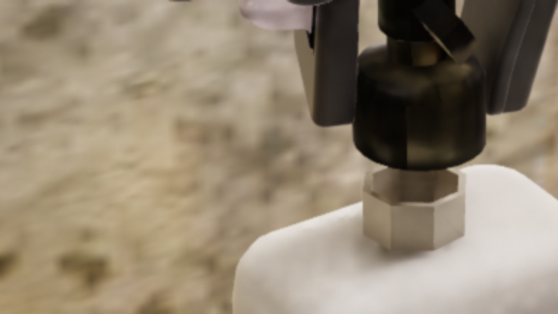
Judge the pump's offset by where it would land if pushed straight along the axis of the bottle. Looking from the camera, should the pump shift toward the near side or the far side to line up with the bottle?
Far side
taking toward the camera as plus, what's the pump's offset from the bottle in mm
+2 mm
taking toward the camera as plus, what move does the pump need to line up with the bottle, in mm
-2 mm
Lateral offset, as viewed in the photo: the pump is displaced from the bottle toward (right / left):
Right
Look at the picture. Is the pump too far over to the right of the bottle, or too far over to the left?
right
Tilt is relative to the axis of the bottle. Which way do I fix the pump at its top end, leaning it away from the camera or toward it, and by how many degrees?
Toward the camera, 2°
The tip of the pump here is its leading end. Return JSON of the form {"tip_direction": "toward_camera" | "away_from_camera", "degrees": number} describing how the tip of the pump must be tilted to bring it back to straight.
{"tip_direction": "away_from_camera", "degrees": 2}
